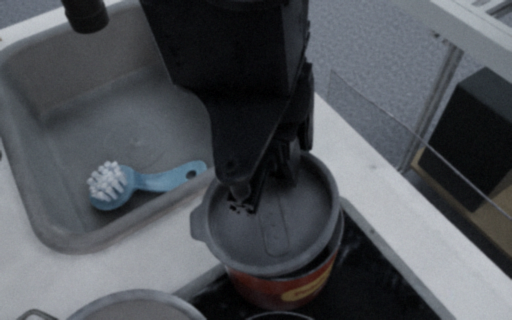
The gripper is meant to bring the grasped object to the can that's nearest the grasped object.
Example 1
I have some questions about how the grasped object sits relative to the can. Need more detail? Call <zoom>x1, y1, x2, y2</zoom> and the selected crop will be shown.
<zoom>160, 80, 400, 320</zoom>
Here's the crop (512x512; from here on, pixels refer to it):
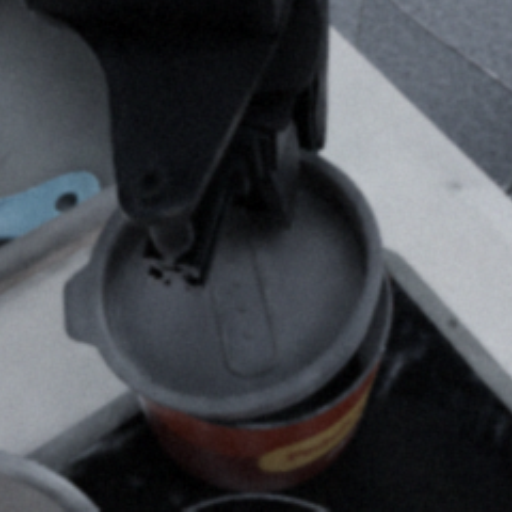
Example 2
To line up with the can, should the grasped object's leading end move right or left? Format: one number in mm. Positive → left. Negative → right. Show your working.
Leading end at (238, 285), can at (251, 291)
Gap along the axis ≈ 8.9 mm
Pushed straight in, it lands at (239, 302)
Its miss has a component of 12.3 px left
Scale that way ≈ 4.29 px/mm
Offset = 12.3 / 4.29 = 2.9 mm
Answer: -2.9
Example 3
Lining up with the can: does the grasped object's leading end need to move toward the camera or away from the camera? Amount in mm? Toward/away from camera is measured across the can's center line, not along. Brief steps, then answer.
Leading end at (238, 285), can at (251, 291)
Gap along the axis ≈ 8.9 mm
Pushed straight in, it lands at (239, 302)
Its miss has a component of 11.1 px toward the camera
Scale that way ≈ 3.88 px/mm
Offset = 11.1 / 3.88 = 2.9 mm
Answer: away, 2.9 mm
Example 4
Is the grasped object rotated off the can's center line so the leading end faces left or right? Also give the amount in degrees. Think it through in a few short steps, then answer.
Leading end at (238, 285)
10 mm back along its center line: (227, 263)
If it were straight, that would be at (238, 263)
The difference has a component of 10.6 px left
At about 4.66 px/mm, that's 10.6 / 4.66 = 2.3 mm
Its tail end leans asin(2.3 / 10) = 13° that way, so its leading end points right
Answer: right, 13 degrees
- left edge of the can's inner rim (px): (117, 293)
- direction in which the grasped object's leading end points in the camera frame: [0.27, 0.57, 0.78]
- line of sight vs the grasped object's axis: 31 degrees
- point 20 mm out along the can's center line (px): (251, 249)
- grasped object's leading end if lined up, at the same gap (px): (251, 273)
